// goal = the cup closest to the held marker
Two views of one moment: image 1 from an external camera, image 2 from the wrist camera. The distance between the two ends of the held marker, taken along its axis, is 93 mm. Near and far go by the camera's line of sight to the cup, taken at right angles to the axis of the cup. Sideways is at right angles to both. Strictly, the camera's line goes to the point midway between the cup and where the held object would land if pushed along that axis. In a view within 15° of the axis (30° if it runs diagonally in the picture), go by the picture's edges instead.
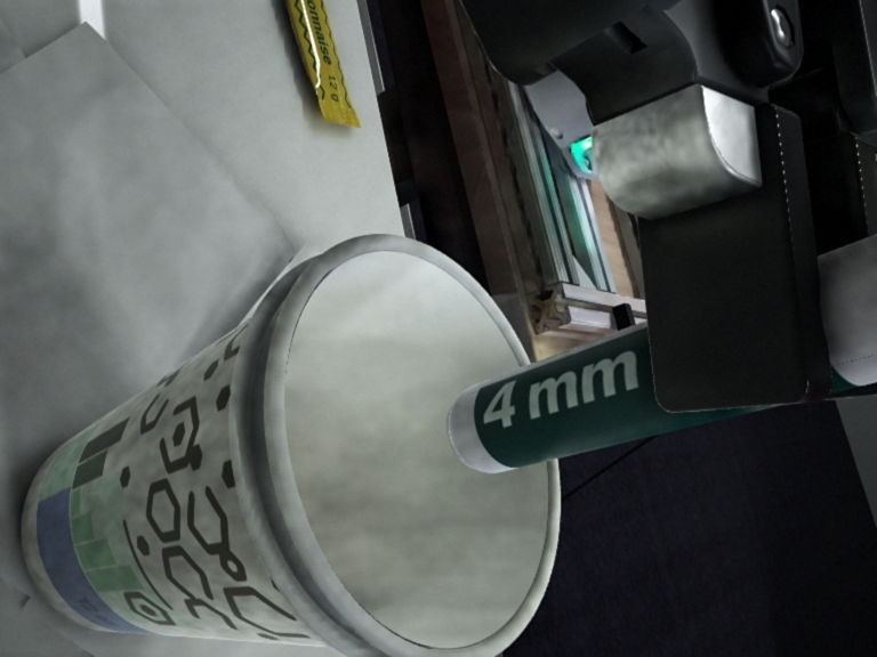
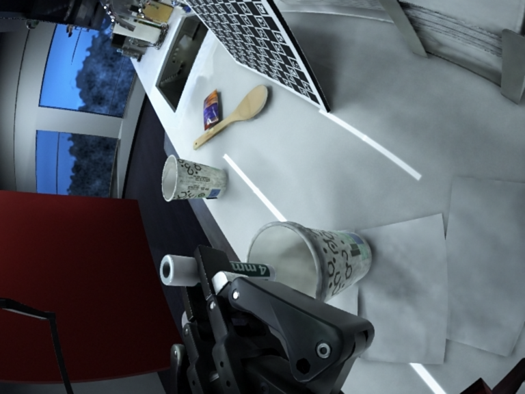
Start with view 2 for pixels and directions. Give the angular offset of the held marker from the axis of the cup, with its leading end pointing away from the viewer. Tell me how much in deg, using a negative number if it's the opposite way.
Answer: 10
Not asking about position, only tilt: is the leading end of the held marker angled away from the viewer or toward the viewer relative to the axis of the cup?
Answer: away
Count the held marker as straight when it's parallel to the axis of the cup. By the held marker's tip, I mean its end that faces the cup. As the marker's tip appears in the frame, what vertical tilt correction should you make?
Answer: Tip tilted up
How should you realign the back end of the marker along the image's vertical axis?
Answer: Tilt it down
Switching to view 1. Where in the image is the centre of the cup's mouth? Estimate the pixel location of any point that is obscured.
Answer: (444, 436)
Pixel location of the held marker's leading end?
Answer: (474, 432)
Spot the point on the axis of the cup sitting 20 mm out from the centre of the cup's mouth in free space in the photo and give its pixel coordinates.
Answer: (524, 413)
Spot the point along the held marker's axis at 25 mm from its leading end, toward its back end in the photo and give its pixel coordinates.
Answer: (565, 404)
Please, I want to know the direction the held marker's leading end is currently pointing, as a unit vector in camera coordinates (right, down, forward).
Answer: [-0.61, 0.30, 0.73]
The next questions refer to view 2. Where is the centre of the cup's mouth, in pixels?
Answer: (276, 274)
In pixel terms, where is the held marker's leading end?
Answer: (269, 274)
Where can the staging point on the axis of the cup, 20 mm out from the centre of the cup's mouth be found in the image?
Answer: (258, 277)
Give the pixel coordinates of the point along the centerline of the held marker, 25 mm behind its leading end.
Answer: (248, 274)
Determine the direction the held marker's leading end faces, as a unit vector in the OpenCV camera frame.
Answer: [0.65, 0.24, 0.72]
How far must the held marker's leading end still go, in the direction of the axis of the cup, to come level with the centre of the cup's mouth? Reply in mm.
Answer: 8 mm
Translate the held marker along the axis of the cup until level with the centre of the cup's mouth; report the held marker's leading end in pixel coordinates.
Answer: (276, 273)
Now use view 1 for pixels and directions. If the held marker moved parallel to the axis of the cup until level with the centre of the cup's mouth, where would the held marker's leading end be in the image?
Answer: (445, 440)
